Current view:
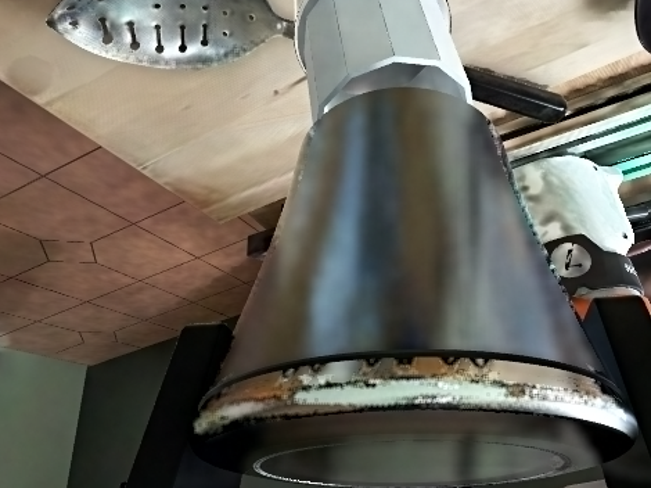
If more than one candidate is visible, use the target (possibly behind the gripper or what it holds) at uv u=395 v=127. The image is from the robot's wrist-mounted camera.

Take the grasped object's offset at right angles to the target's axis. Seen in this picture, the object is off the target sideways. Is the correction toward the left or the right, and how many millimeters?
Toward the right, 1 mm
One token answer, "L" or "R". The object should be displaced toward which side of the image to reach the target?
R
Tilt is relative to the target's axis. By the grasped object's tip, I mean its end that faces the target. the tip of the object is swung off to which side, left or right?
right
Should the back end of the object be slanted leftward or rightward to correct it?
It should be slanted rightward.
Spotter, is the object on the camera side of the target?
Yes
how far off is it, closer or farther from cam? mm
closer, 3 mm
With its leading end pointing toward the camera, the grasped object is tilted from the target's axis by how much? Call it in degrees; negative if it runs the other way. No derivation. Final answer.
-6
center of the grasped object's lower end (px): (401, 175)
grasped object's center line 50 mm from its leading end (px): (408, 392)
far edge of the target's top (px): (407, 176)
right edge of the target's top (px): (475, 106)
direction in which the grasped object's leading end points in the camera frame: [-0.01, -0.83, 0.56]
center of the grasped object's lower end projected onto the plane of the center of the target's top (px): (388, 121)
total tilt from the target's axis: 11°
